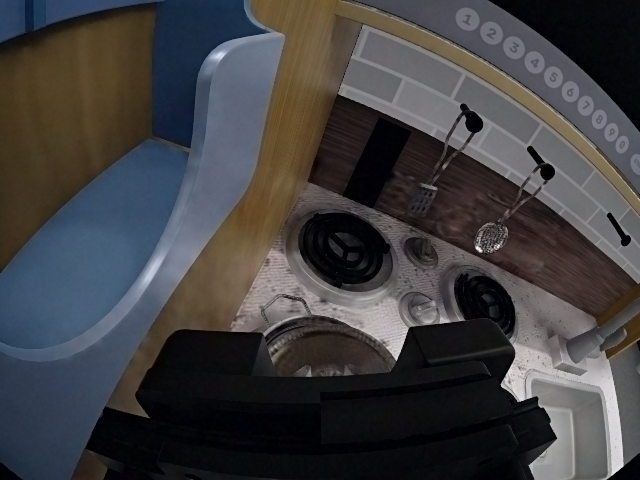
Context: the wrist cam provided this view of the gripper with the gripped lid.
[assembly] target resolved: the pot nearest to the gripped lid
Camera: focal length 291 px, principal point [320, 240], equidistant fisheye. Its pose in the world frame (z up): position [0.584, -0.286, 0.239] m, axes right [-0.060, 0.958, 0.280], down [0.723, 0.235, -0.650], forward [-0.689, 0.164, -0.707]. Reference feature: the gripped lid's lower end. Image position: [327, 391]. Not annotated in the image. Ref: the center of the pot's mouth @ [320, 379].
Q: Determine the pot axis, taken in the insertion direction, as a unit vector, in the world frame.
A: [0.00, 0.00, -1.00]
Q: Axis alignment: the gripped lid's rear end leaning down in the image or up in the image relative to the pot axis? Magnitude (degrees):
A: 1.9 degrees up
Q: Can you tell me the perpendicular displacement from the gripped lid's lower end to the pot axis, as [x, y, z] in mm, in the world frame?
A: [-13.4, 0.9, 0.0]
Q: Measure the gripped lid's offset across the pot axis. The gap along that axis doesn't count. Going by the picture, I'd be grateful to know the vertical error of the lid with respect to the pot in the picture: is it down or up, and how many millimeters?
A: Down, 13.3 mm
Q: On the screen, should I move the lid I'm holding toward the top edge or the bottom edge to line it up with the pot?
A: top
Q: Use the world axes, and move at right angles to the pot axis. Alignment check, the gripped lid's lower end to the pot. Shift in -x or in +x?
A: -x
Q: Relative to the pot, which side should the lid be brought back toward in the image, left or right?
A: Right
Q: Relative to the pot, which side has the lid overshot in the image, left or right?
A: Left
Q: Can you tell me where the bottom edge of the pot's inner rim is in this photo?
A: [320, 450]
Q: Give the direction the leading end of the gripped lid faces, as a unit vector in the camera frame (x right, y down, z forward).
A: [0.00, 0.70, 0.71]
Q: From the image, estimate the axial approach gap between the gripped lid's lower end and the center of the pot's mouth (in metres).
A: 0.0210
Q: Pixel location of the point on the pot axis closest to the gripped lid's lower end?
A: [330, 371]
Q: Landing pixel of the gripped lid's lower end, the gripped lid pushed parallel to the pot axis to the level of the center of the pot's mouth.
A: [318, 398]
